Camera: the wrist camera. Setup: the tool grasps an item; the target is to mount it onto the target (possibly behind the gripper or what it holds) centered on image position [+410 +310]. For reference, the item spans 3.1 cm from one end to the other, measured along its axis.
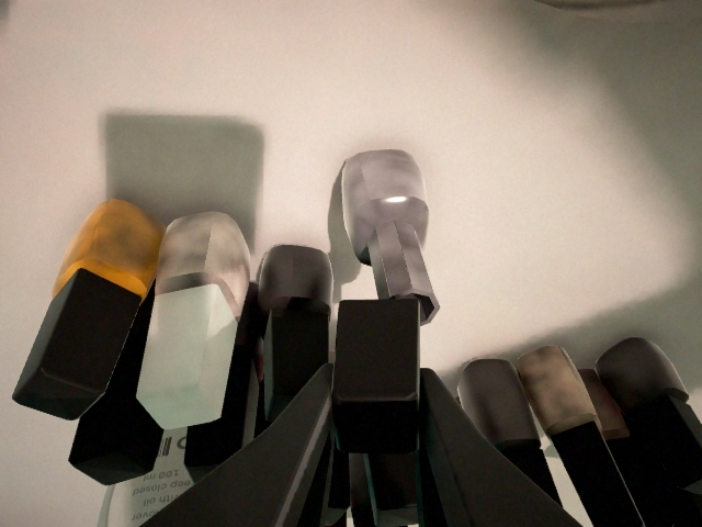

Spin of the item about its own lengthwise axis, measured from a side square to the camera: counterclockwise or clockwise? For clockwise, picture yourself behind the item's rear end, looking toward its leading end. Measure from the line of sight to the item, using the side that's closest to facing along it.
counterclockwise

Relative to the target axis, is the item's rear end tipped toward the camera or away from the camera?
toward

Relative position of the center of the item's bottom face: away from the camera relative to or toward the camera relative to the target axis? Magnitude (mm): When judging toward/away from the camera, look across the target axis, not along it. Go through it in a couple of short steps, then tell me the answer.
Leading end at (380, 332), target at (410, 310)
Gap along the axis ≈ 4.1 mm
Pushed straight on, it lands at (378, 320)
Its miss has a component of 3.2 px away from the camera
Scale that way ≈ 2.68 px/mm
Offset = 3.2 / 2.68 = 1.2 mm
So: away, 1.2 mm

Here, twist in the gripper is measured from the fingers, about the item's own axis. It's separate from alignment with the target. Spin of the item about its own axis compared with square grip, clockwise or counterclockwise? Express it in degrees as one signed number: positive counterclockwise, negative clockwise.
5

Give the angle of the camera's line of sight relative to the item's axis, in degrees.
36°

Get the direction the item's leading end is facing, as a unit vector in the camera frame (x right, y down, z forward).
[0.08, -0.47, 0.88]

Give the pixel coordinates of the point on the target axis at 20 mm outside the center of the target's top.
(427, 375)

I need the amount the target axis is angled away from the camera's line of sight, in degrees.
48°

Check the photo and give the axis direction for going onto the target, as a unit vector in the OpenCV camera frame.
[-0.10, -0.65, 0.75]

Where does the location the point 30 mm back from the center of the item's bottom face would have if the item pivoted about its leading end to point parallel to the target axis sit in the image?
(401, 443)

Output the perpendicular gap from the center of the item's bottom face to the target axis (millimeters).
8.7 mm
